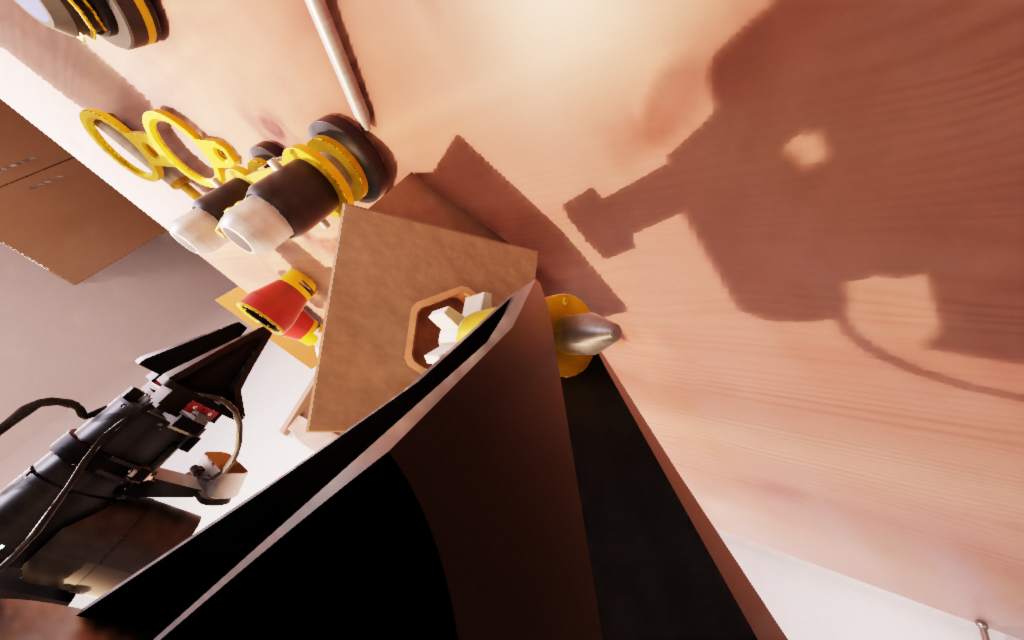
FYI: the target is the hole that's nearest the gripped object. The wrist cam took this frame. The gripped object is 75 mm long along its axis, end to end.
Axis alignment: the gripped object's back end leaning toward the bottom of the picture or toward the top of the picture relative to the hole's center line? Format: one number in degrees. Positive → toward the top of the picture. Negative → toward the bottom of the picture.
+2
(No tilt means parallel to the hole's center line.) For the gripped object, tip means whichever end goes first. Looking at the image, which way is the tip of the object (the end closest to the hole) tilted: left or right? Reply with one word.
left
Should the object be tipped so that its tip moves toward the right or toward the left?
Its tip should move toward the right.
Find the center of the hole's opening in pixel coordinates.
(458, 338)
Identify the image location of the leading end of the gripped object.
(463, 340)
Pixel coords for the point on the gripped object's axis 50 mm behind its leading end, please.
(539, 336)
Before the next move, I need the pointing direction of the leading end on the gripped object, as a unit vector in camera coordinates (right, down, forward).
[-0.52, 0.08, 0.85]
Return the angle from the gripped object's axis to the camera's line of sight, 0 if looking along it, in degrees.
23 degrees
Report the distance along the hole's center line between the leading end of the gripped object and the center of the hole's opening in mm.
Unclear from nearly end-on: probably 0 to 13 mm. A side view would help.
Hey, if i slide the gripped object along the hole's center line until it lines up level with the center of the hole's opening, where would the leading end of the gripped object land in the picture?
(457, 340)
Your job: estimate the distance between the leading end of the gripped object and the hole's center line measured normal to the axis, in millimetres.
0.7 mm
